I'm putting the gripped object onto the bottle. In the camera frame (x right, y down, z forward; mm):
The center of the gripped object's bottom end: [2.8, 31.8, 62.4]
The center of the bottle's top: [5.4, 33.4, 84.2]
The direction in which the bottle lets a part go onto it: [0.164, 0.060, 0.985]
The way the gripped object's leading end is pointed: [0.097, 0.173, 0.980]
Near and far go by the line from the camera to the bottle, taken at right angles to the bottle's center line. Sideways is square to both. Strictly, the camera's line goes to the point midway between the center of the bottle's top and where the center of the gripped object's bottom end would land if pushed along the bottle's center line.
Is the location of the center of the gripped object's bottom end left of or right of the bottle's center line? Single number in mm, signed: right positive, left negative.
0.9

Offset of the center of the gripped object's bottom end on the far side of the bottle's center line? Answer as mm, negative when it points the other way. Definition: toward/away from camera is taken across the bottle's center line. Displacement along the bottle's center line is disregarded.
-0.5

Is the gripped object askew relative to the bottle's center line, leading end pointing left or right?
Left

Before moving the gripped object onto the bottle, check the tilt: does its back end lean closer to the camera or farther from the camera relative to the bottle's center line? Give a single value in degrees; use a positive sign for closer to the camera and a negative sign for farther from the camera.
7
